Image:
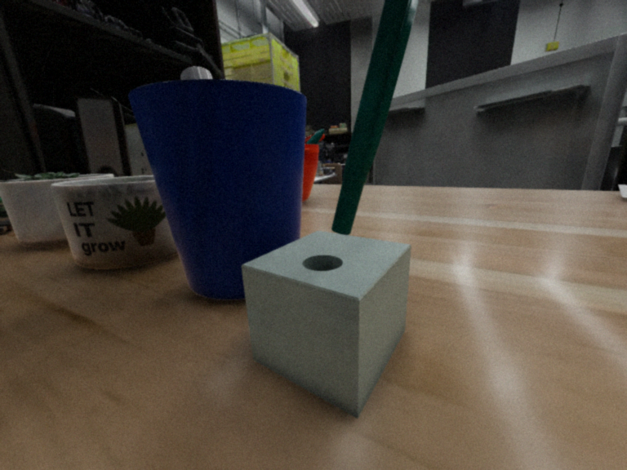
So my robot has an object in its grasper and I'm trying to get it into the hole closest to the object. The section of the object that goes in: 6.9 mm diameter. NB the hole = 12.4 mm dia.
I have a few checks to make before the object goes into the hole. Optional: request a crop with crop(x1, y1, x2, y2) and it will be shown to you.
crop(270, 110, 430, 270)
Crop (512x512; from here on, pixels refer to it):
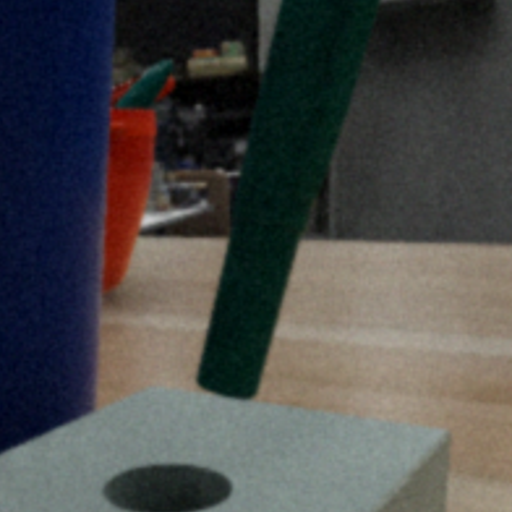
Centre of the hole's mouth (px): (167, 487)
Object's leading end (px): (224, 392)
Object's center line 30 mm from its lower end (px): (309, 67)
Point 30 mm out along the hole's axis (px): (157, 164)
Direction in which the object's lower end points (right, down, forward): [-0.23, 0.95, 0.21]
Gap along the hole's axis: 8.7 mm
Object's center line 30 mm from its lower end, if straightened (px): (221, 54)
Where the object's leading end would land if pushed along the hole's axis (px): (225, 477)

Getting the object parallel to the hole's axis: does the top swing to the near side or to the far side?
Near side

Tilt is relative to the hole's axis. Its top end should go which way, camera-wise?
Toward the camera.

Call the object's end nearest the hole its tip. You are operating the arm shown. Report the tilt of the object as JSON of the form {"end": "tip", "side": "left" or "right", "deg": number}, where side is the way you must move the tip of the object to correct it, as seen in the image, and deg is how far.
{"end": "tip", "side": "right", "deg": 15}

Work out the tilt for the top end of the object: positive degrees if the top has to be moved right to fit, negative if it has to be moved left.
-15°

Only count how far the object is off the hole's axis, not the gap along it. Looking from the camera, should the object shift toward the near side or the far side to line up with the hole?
Near side

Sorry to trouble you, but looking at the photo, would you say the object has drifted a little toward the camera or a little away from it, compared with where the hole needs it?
away
